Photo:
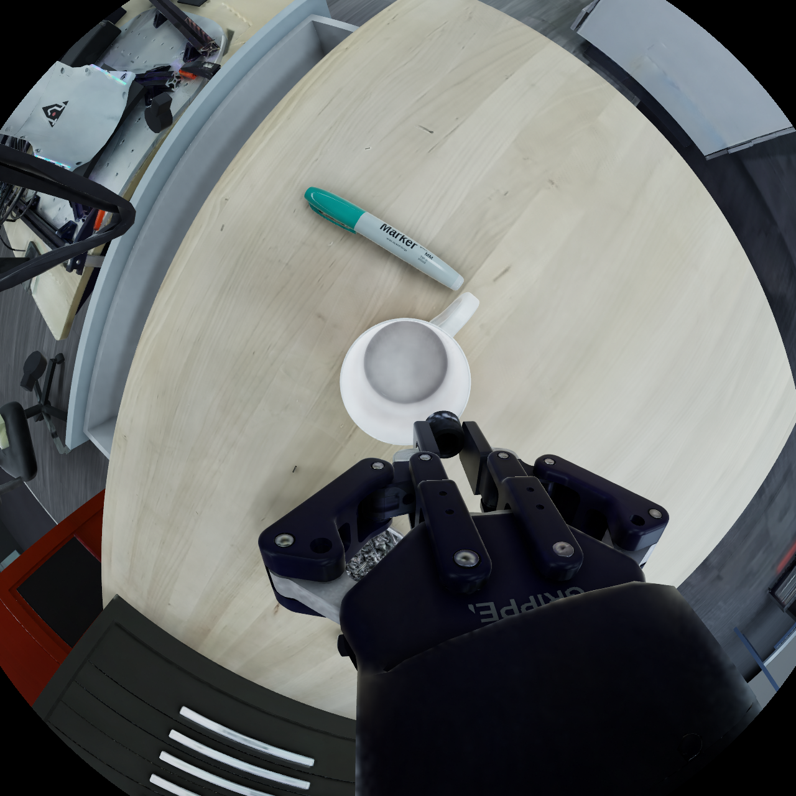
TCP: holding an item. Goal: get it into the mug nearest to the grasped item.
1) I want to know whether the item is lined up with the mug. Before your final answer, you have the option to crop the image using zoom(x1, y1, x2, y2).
zoom(300, 300, 600, 600)
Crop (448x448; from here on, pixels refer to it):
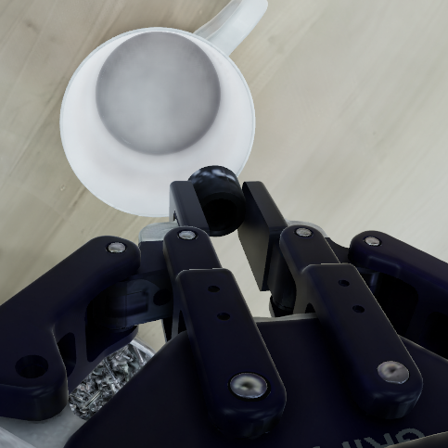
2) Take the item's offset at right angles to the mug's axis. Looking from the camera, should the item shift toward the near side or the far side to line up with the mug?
Near side
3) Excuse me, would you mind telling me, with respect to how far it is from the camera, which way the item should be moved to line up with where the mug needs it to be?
Nearer the camera
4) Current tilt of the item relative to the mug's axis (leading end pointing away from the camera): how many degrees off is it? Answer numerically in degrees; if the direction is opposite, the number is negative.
-10
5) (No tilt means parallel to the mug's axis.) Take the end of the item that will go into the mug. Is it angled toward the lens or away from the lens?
Toward the lens
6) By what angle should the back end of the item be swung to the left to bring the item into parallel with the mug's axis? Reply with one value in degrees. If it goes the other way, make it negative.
2
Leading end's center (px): [211, 189]
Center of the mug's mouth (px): [157, 126]
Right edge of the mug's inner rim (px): [252, 113]
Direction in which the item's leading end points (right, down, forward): [-0.03, -0.44, 0.90]
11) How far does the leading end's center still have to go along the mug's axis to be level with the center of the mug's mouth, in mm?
Can't tell exactly from nearly end-on: roughly 0 to 19 mm. A side view would help.
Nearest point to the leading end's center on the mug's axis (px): [157, 130]
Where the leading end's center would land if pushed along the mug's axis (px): [210, 184]
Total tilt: 11°
